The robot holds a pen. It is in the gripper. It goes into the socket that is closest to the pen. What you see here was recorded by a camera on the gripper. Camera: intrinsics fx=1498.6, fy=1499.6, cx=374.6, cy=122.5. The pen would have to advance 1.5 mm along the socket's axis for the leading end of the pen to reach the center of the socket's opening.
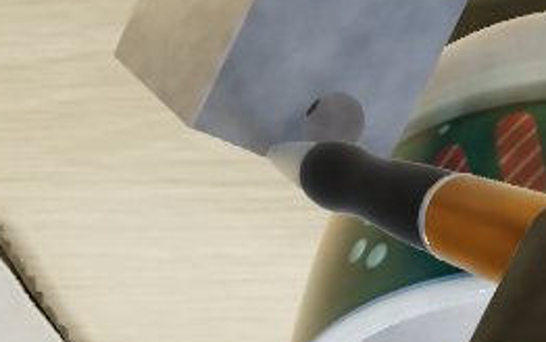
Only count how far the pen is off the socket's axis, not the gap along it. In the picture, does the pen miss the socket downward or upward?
It misses downward in the picture.

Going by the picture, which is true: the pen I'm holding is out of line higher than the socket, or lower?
lower

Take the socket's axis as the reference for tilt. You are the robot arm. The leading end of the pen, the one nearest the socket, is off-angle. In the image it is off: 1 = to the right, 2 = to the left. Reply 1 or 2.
2

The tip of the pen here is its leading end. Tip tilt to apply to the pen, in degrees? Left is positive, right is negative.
-5°

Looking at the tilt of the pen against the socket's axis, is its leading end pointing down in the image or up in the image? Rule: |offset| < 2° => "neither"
down

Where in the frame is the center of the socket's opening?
(334, 124)

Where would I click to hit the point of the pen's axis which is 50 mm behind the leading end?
(447, 214)

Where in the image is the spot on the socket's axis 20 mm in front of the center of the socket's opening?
(388, 164)

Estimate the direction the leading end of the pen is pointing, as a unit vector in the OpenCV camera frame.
[-0.49, -0.13, 0.86]

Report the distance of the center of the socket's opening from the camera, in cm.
23.4 cm

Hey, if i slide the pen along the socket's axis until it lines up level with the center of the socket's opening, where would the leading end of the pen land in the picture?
(270, 150)
